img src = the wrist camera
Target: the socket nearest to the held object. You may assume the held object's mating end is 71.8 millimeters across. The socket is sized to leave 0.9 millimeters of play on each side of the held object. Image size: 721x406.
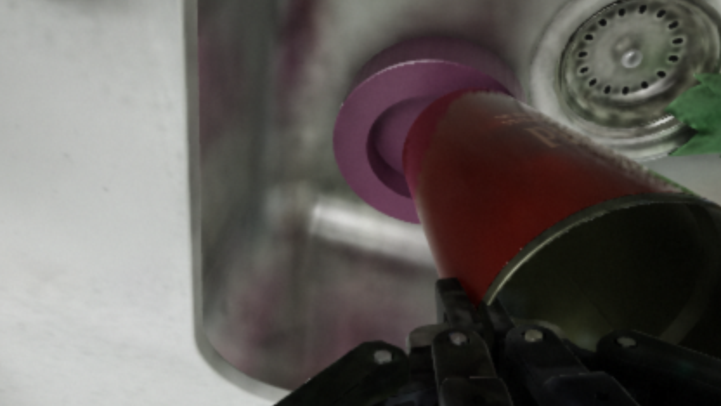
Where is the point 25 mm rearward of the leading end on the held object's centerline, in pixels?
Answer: [482, 170]
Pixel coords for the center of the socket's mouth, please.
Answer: [428, 152]
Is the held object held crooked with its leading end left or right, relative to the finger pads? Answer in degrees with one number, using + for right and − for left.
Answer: -7
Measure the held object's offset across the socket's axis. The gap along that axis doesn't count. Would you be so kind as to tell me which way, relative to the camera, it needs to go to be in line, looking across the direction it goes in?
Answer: Away from the camera
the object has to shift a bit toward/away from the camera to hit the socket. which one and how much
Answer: away, 16.9 mm
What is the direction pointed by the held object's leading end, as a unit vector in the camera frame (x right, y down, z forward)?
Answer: [-0.12, -0.45, 0.88]
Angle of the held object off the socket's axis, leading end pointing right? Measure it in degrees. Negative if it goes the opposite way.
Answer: -18
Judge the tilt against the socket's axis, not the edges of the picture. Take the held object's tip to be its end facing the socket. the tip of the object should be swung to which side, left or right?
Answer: right
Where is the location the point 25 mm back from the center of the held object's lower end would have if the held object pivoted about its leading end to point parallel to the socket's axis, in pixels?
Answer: [465, 180]
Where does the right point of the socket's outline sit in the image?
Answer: [494, 157]
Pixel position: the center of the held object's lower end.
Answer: [466, 151]
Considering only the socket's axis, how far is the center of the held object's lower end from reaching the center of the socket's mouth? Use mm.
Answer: 21.0 mm
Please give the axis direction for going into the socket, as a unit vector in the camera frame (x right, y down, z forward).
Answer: [0.19, -0.63, 0.75]
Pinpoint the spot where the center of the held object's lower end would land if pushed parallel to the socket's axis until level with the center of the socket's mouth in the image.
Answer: [467, 130]
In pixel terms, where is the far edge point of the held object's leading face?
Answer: [464, 209]
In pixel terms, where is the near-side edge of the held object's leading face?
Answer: [468, 86]
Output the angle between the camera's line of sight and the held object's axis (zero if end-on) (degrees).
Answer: 29
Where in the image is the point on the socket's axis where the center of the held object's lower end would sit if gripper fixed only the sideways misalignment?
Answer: [426, 174]
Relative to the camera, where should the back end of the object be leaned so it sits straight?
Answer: Away from the camera
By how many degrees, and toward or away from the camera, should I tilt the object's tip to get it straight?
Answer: 13 degrees, toward the camera.
